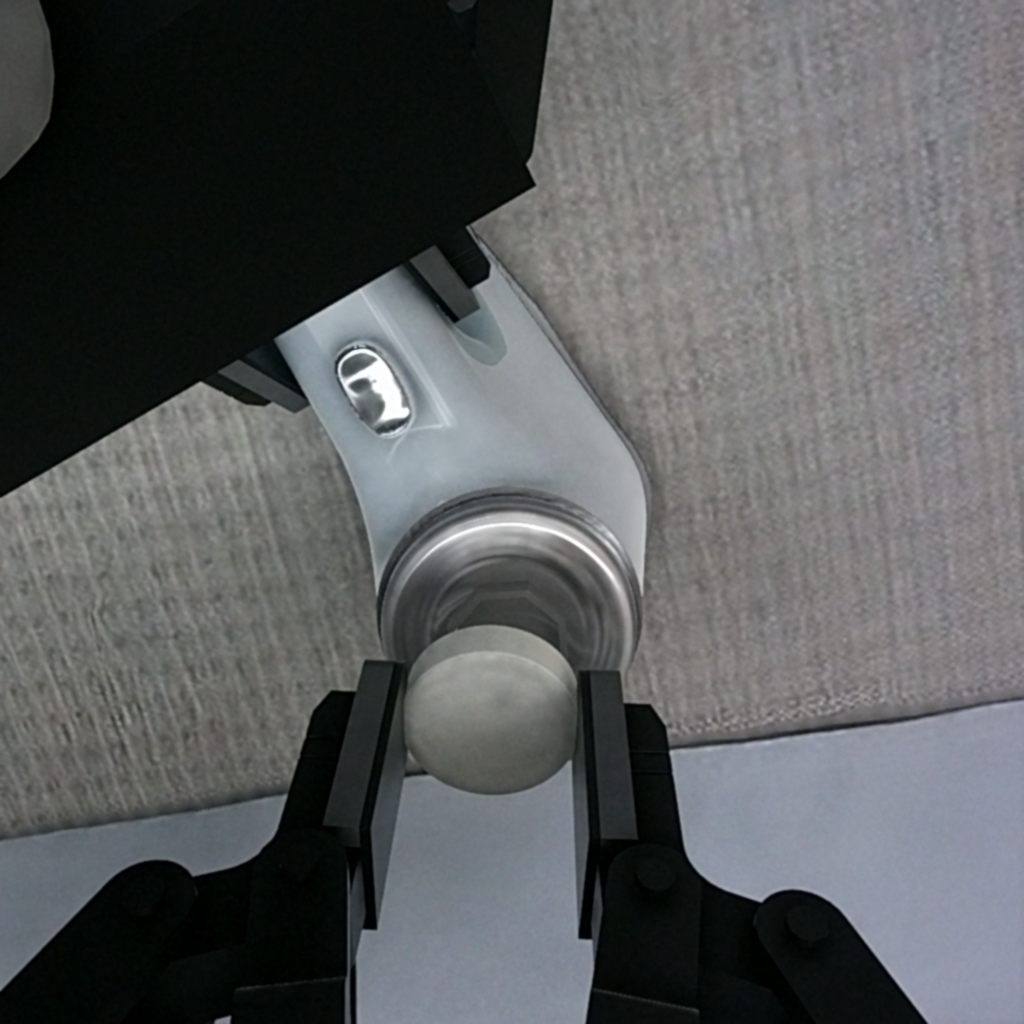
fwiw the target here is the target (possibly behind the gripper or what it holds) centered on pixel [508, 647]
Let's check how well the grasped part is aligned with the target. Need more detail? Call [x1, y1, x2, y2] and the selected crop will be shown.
[270, 510, 610, 850]
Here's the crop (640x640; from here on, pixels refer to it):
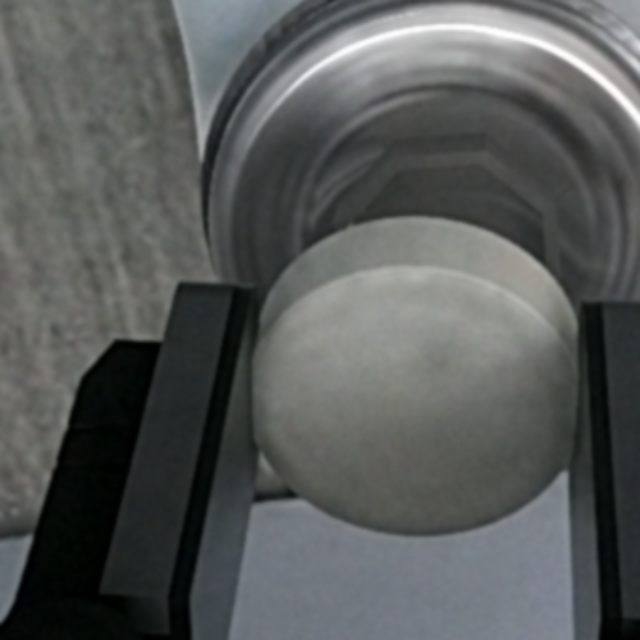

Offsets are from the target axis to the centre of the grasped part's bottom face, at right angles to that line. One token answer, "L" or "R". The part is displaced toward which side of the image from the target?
L

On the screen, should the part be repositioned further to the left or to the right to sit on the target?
It should be repositioned further to the right.

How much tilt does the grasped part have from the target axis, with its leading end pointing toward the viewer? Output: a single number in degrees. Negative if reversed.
11

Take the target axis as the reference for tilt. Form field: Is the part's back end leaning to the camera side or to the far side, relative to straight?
The back end leans 11° to the far side.
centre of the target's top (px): [448, 258]
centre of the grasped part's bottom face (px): [418, 353]
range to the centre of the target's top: 20.0 cm
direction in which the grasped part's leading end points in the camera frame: [0.03, -0.45, 0.89]
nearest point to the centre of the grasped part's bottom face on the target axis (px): [445, 354]
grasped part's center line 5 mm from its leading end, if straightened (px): [417, 378]
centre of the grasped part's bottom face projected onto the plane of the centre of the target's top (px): [424, 257]
